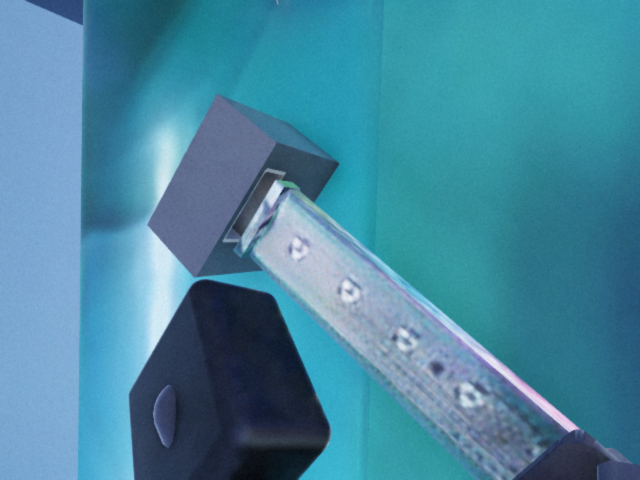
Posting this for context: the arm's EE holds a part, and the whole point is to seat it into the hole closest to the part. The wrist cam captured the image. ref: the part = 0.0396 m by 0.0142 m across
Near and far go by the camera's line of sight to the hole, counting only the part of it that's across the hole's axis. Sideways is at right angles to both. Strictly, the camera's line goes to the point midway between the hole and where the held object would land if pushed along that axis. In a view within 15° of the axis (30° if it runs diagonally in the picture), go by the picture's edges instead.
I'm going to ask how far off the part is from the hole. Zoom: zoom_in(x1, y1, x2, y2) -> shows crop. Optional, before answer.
zoom_in(100, 100, 470, 470)
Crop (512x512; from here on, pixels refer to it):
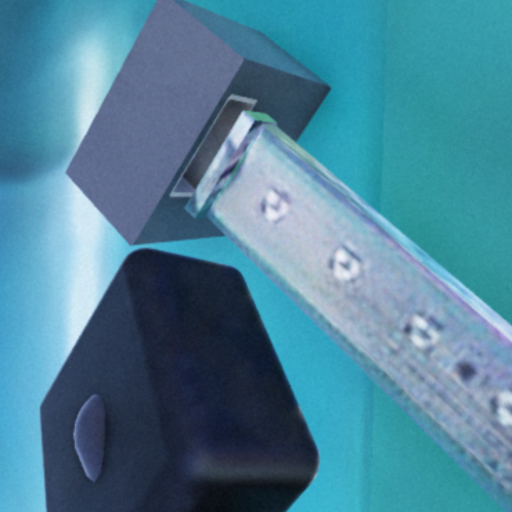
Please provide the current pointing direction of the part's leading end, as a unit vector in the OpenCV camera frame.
[-0.70, -0.62, 0.37]
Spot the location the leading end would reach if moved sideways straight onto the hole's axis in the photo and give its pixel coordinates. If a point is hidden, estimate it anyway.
(237, 171)
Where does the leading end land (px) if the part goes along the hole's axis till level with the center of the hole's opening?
(199, 137)
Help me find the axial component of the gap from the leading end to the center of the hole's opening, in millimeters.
14 mm
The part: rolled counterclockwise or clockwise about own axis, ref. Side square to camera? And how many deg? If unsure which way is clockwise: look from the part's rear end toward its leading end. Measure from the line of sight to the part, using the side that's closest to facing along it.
counterclockwise, 23.2 degrees
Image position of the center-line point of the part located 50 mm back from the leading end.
(331, 259)
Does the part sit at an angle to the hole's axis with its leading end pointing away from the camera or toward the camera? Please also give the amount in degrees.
toward, 1.0 degrees
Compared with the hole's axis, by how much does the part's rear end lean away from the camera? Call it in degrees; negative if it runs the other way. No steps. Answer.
1.0
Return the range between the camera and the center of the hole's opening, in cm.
22.7 cm
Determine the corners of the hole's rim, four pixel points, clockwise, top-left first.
(229, 98), (253, 104), (198, 192), (172, 192)
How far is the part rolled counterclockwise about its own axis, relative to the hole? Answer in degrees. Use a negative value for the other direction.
1.4
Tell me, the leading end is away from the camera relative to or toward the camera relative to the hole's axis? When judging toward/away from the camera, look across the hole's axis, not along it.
toward
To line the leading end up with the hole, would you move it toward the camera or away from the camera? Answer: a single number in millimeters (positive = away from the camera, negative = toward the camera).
12
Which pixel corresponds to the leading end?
(224, 161)
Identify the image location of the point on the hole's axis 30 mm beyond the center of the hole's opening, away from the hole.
(268, 200)
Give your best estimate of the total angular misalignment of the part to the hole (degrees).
1.1 degrees
